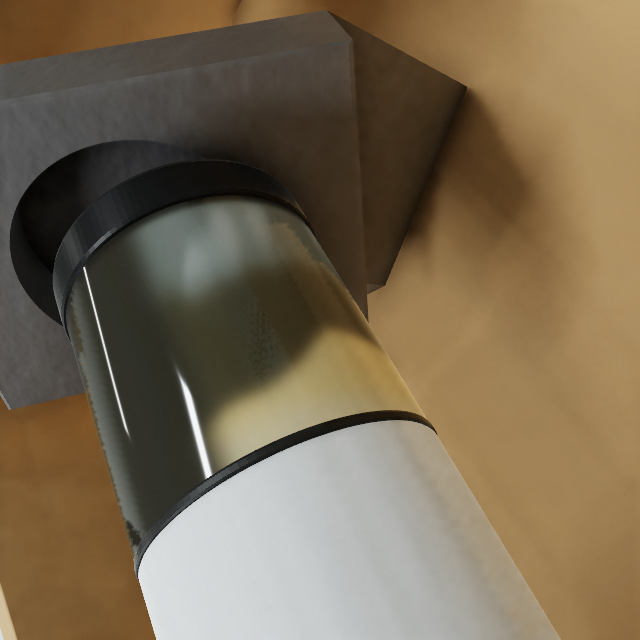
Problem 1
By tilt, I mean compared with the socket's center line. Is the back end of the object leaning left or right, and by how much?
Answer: Right, 13°
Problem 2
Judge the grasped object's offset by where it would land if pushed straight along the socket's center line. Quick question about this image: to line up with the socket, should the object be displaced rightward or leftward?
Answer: It should be displaced leftward.
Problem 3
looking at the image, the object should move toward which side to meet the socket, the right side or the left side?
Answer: the left side
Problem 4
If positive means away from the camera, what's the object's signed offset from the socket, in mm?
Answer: -4.3 mm
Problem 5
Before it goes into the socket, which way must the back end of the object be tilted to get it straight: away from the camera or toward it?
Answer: The back end must be tilted 12° toward the camera.
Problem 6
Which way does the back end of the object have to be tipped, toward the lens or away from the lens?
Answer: Toward the lens
